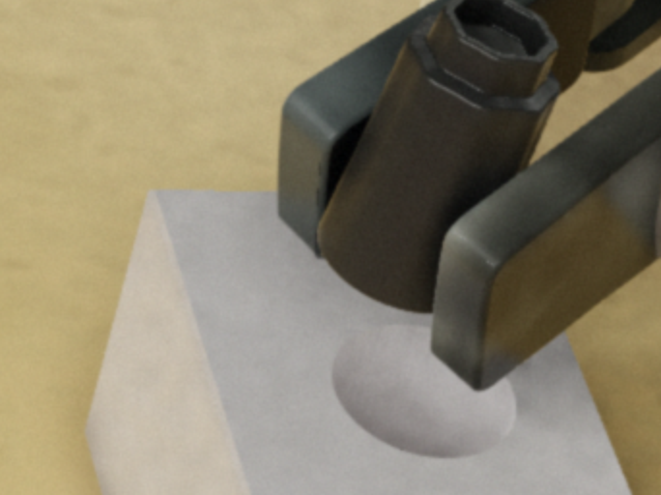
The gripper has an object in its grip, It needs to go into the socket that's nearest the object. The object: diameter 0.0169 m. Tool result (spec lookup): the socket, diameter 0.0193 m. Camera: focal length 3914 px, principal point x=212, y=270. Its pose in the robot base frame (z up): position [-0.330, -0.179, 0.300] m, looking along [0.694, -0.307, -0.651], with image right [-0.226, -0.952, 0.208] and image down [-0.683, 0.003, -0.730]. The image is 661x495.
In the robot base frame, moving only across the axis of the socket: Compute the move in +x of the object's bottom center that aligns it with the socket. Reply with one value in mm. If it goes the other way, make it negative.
-3.2
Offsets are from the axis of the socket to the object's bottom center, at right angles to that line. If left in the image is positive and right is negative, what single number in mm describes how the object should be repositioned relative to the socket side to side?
-6.8 mm
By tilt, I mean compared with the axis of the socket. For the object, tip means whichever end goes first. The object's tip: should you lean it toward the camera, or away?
away
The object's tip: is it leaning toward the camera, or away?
toward
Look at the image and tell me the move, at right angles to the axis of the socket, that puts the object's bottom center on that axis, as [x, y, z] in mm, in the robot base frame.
[-3.2, -5.9, 0.0]
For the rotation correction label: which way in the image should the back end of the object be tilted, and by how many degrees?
Left, 5°
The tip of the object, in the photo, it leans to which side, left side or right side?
left
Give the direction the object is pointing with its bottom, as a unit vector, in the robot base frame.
[-0.06, 0.13, -0.99]
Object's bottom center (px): x=396, y=259
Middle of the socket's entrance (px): x=424, y=390
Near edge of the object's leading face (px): x=381, y=305
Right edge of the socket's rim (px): x=514, y=420
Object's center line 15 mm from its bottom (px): x=449, y=141
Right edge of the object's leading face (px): x=475, y=292
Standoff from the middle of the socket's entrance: 15.2 mm
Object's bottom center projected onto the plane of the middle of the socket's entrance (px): x=361, y=368
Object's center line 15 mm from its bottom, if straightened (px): x=433, y=146
